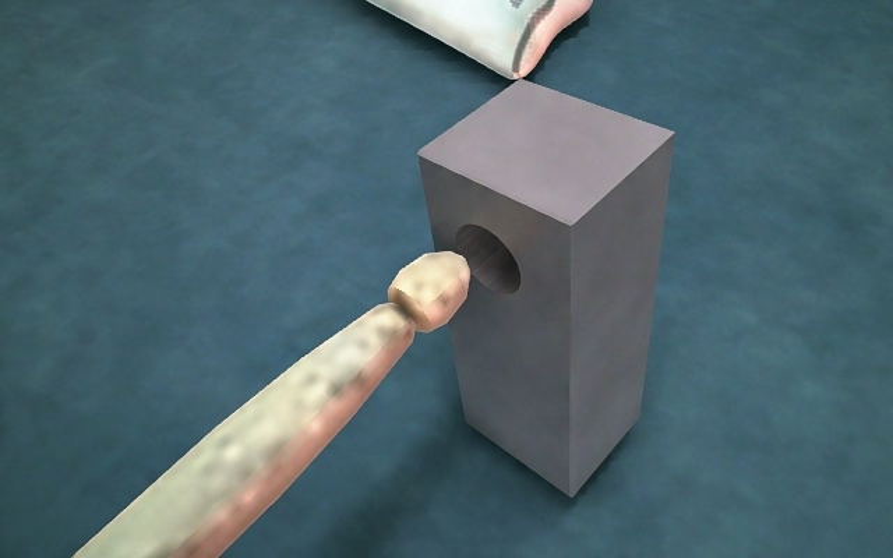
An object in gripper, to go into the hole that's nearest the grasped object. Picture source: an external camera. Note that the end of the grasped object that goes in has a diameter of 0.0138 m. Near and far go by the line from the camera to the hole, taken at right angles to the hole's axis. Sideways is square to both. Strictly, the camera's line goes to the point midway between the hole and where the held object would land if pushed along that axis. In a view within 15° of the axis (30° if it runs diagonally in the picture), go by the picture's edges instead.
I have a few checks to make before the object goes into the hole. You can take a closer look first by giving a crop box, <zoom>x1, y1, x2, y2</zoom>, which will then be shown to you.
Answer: <zoom>250, 90, 590, 430</zoom>
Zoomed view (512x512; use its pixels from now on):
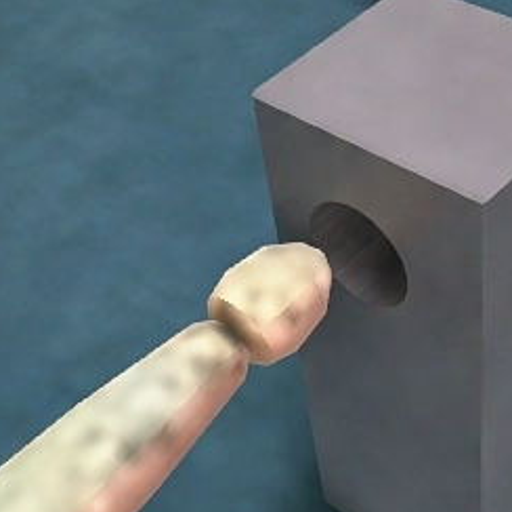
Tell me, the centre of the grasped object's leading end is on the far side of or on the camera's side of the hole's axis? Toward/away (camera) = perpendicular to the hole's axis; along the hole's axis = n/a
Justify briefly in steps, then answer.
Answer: Leading end at (320, 255), hole at (357, 255)
Gap along the axis ≈ 1.4 mm
Pushed straight in, it lands at (327, 249)
Its miss has a component of 19.2 px away from the camera
Scale that way ≈ 3.75 px/mm
Offset = 19.2 / 3.75 = 5.1 mm
Final answer: Far side
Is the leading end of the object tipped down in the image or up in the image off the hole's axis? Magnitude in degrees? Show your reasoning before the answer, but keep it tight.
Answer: Leading end at (320, 255)
30 mm back along its center line: (162, 404)
If it were straight, that would be at (157, 393)
The difference has a component of 11.9 px down in the image
At about 8.1 px/mm, that's 11.9 / 8.1 = 1.5 mm
Its rear end leans asin(1.5 / 30) = 3° that way, so its leading end points up in the image
Final answer: Up, 3°
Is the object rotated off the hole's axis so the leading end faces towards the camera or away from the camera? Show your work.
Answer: If it were straight, the object would be seen about 61° from end-on
It's seen about 64° from end-on
Its rear end leans 64 - 61 = 3° away from the camera, so its leading end points towards the camera
Final answer: Towards
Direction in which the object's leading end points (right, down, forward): [0.67, -0.63, 0.40]
